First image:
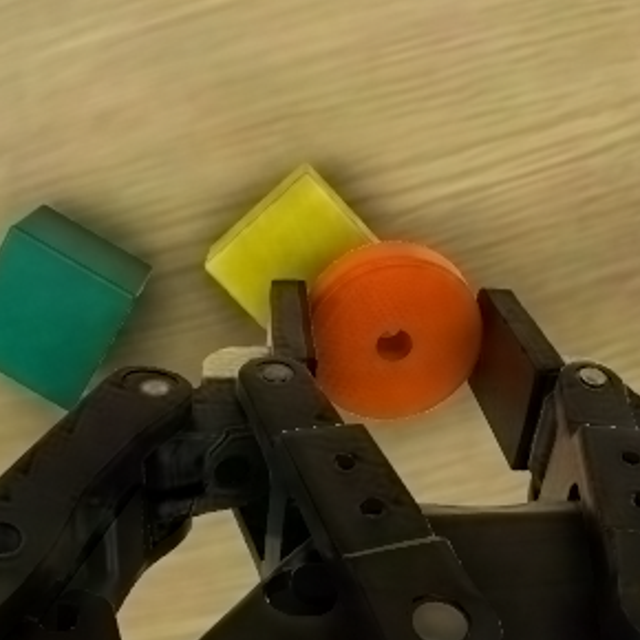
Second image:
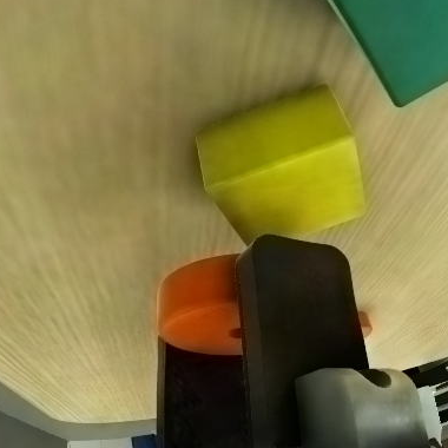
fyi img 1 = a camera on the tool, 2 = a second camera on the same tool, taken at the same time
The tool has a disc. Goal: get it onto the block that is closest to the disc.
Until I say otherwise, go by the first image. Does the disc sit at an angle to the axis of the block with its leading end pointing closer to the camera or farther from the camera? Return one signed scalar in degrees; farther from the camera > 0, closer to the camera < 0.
-8
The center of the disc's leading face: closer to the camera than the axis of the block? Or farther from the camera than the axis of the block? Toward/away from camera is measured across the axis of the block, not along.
Farther
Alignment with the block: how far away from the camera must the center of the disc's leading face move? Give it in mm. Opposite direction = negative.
-12
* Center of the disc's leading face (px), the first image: (387, 321)
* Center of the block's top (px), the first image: (301, 269)
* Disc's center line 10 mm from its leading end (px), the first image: (395, 344)
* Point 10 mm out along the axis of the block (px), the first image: (302, 282)
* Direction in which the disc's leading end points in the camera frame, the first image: [0.01, -0.37, 0.93]
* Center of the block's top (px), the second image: (296, 204)
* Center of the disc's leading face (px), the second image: (240, 290)
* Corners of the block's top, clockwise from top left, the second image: (203, 190), (355, 135), (368, 215), (251, 255)
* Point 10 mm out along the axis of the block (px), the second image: (308, 243)
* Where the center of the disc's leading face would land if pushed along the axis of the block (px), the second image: (230, 246)
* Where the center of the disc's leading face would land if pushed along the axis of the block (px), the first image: (381, 304)
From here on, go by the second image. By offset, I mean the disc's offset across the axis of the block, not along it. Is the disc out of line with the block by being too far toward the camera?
No
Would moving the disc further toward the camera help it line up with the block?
Yes
